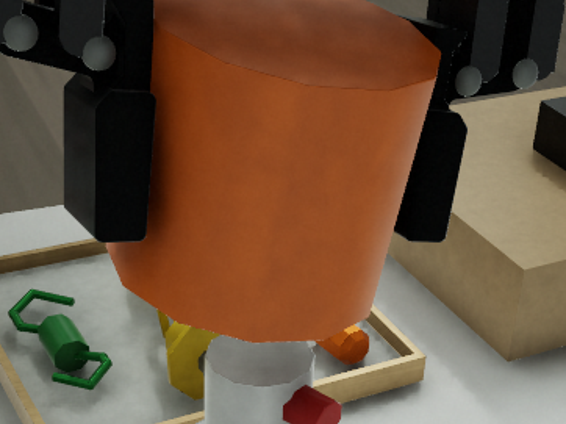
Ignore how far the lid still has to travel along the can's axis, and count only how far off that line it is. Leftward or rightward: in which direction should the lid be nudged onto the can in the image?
Rightward

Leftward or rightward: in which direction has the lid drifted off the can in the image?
Leftward

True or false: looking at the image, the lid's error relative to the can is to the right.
False

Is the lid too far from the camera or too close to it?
Too close to the camera, by 2 mm.

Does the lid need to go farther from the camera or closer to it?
Farther from the camera, by 2 mm.

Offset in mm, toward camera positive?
2 mm

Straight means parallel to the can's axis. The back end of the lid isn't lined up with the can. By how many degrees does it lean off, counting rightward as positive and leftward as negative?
+9.0°

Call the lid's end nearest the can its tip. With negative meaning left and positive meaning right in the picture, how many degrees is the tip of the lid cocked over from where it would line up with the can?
-9.0°
